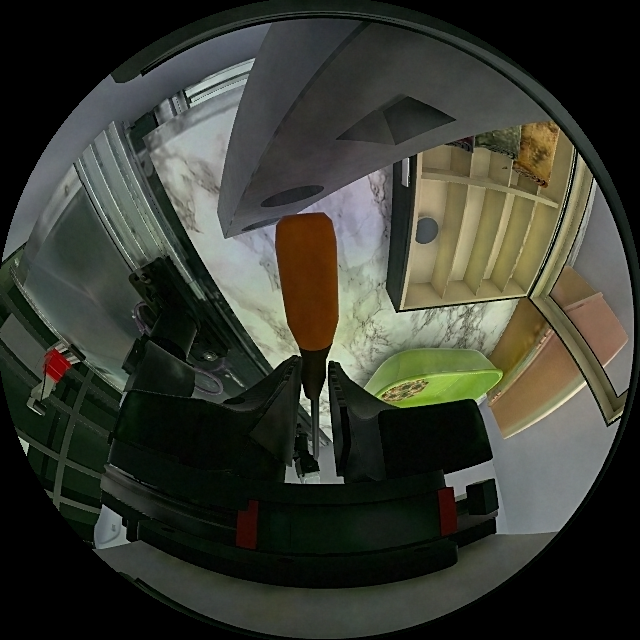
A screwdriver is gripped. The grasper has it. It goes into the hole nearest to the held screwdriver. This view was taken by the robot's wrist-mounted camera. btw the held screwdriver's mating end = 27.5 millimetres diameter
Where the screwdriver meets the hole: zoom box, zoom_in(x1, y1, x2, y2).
zoom_in(180, 90, 450, 360)
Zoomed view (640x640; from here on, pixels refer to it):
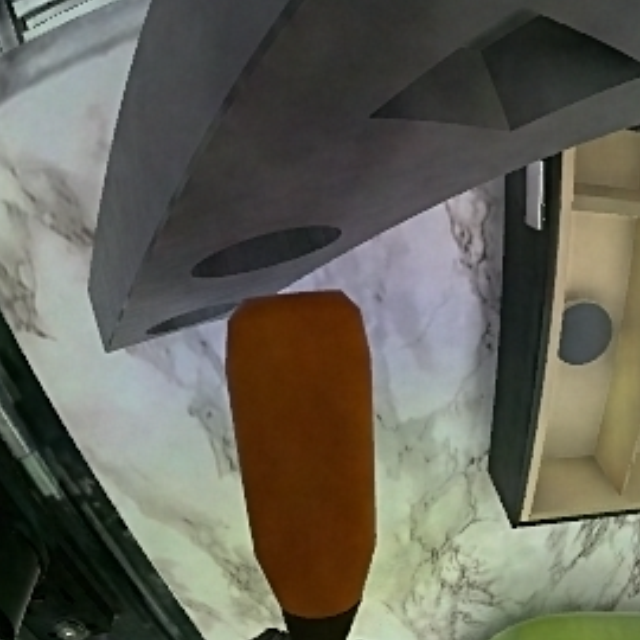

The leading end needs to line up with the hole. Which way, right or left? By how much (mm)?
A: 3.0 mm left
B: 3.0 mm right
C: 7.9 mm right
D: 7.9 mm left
A

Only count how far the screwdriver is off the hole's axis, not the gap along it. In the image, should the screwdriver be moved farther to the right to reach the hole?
No

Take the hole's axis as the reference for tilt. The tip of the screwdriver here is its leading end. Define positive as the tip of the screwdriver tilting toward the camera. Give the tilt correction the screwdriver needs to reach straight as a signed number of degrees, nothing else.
-7.8

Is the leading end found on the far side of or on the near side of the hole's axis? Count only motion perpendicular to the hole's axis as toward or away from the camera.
Near side

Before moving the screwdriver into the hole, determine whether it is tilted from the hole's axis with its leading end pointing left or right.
Right
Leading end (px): [293, 291]
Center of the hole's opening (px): [266, 253]
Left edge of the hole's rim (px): [191, 276]
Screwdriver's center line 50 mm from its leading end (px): [307, 533]
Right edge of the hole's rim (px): [342, 233]
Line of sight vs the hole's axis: 77.5°
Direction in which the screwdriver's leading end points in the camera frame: [-0.04, -0.89, -0.46]
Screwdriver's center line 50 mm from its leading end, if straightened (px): [360, 537]
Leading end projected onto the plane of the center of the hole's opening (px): [279, 240]
